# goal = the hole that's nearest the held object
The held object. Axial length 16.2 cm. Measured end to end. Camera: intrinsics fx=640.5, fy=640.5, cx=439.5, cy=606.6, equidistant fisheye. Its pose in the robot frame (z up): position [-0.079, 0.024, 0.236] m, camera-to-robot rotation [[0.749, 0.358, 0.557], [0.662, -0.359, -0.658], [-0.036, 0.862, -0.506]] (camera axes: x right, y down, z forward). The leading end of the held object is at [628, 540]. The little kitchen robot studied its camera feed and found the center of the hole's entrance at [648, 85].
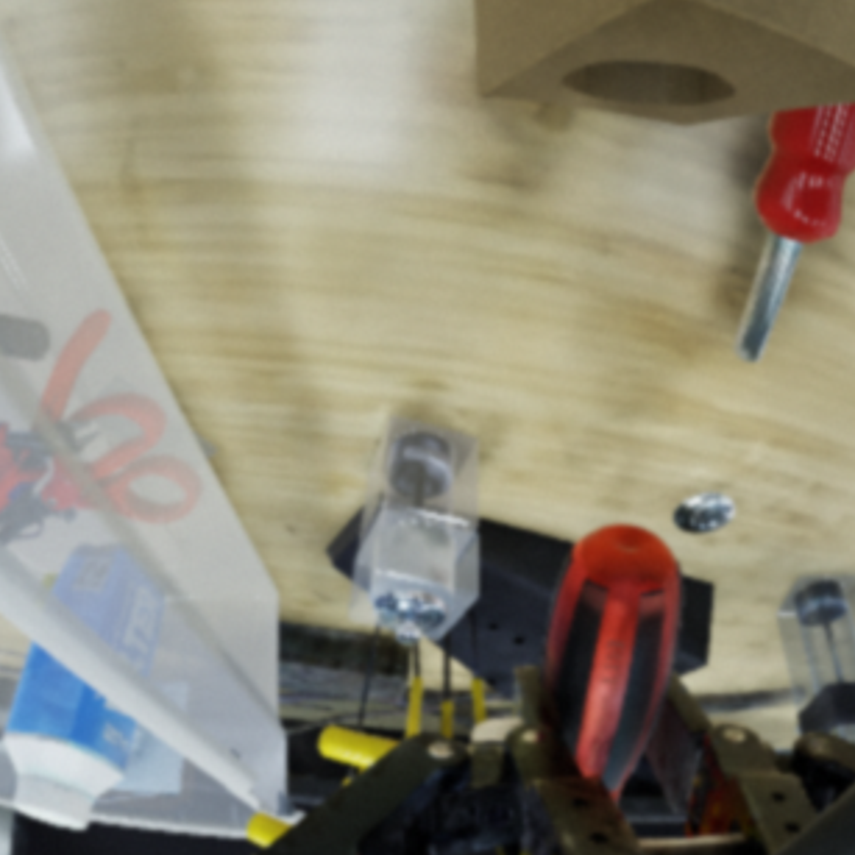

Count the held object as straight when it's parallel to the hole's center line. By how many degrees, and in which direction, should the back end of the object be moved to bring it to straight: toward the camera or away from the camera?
7.8°, toward the camera
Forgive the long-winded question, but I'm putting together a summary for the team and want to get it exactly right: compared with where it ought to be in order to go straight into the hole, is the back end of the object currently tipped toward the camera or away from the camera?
Away
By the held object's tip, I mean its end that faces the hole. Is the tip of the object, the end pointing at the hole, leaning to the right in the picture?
Yes
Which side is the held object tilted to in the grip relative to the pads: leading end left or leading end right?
Left
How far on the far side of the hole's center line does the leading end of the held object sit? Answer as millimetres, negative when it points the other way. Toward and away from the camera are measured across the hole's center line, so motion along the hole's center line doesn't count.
-5.0
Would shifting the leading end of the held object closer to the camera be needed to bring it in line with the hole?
No
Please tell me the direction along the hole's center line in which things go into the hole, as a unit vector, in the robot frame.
[-0.62, 0.63, -0.47]
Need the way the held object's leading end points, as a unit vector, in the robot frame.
[-0.66, 0.67, -0.35]
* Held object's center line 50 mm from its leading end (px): [598, 706]
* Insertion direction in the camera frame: [-0.03, -0.86, -0.52]
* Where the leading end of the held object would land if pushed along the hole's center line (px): [648, 78]
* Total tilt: 8.0°
